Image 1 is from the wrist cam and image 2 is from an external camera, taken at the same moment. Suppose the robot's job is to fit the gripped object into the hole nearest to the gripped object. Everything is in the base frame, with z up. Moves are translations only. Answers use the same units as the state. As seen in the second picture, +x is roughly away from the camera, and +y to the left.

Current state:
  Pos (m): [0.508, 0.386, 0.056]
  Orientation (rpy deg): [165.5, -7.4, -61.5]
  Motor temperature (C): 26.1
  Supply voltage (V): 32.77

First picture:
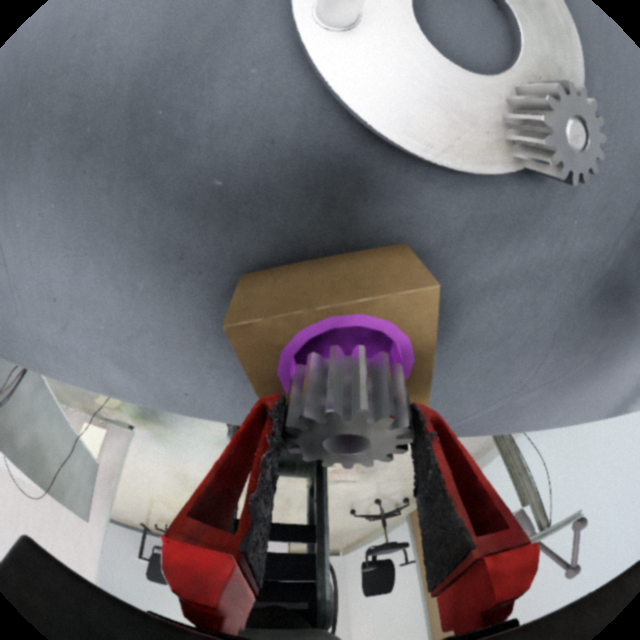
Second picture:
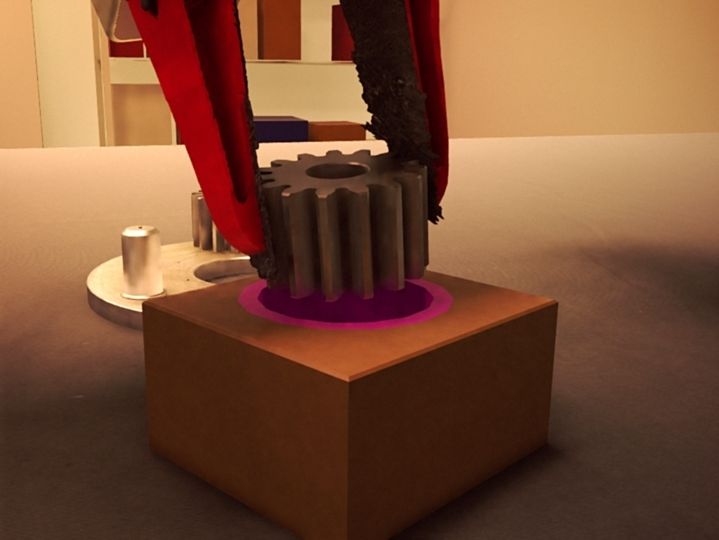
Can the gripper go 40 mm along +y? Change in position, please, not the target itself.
[0.000, 0.040, 0.000]
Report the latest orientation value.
[165.5, -7.4, -61.5]
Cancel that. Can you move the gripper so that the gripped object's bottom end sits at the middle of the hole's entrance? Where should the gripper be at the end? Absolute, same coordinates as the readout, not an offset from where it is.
[0.508, 0.385, 0.049]
